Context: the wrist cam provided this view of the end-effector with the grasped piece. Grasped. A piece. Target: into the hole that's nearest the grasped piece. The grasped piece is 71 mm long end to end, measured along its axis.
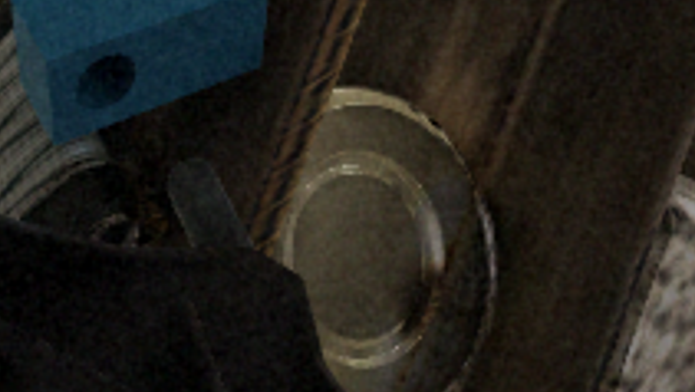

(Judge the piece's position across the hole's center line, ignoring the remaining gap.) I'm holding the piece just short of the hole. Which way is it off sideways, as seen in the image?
Right.
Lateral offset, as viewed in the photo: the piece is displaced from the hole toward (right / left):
Right
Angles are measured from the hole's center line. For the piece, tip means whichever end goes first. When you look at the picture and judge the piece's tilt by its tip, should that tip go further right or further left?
The tip should go further left.
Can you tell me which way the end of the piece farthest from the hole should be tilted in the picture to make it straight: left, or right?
Right
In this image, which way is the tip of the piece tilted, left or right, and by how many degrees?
Right, 5.1 degrees
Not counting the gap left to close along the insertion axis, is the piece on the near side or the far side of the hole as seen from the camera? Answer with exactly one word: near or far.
far
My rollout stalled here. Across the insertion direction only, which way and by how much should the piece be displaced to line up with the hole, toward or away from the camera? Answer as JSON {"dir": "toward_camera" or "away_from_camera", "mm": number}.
{"dir": "toward_camera", "mm": 5}
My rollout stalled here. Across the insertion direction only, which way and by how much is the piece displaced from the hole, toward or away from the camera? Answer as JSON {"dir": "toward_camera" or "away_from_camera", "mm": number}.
{"dir": "away_from_camera", "mm": 5}
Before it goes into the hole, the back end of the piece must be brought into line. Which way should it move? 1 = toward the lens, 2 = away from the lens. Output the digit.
2
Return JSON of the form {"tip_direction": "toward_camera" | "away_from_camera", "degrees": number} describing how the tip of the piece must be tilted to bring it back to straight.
{"tip_direction": "toward_camera", "degrees": 8.3}
